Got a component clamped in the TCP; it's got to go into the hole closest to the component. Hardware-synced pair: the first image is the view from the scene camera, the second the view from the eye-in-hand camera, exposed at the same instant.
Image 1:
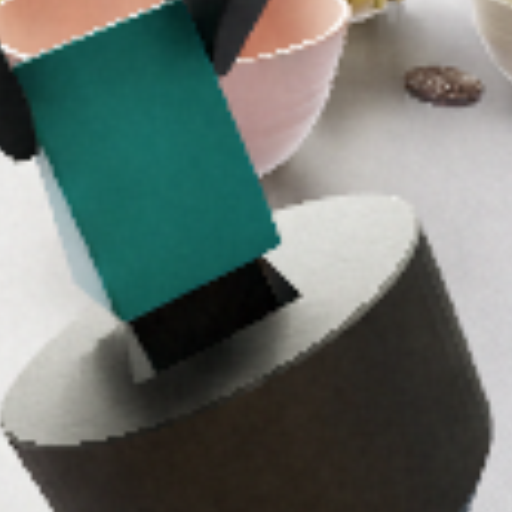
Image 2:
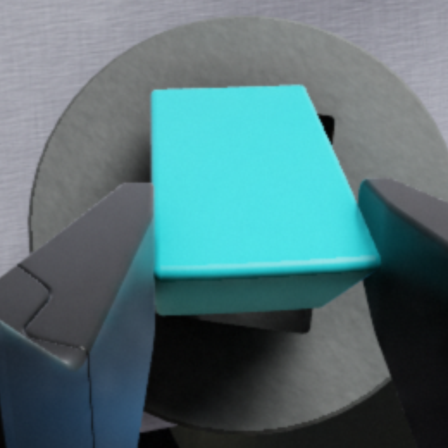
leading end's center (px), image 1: x=168, y=268
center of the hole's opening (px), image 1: x=199, y=304
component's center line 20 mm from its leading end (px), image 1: x=122, y=162
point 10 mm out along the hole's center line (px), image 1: x=174, y=255
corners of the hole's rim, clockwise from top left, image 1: x=121, y=309, x=248, y=242, x=303, y=296, x=134, y=385
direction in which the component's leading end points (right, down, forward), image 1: [0.40, 0.90, 0.17]
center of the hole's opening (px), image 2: x=245, y=212
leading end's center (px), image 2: x=234, y=197
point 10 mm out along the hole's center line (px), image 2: x=245, y=198
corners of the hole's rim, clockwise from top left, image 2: x=186, y=97, x=335, y=116, x=309, y=334, x=147, y=311
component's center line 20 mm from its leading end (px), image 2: x=244, y=163
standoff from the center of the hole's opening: 8.4 mm
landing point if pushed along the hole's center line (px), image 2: x=235, y=209
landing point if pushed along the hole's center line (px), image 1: x=189, y=309
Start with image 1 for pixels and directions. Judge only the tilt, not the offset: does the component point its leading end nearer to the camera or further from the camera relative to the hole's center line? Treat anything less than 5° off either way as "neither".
neither
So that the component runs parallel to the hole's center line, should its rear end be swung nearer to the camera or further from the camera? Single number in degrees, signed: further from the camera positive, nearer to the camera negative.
-1
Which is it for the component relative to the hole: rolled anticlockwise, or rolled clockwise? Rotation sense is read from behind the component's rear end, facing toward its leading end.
anticlockwise
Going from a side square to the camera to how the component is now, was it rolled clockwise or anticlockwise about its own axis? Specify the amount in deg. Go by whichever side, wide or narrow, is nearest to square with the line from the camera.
12° anticlockwise
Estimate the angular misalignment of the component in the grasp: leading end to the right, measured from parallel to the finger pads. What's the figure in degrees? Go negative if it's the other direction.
1
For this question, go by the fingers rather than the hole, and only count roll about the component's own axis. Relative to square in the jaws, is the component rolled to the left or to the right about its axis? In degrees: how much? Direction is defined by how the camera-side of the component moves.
1° right
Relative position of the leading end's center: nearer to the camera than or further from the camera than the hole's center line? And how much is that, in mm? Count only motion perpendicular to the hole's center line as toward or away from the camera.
0.3 mm further
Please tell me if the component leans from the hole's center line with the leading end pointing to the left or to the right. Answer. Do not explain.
left
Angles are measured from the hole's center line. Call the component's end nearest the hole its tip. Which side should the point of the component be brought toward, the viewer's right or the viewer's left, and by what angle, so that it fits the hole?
The viewer's right, 5°
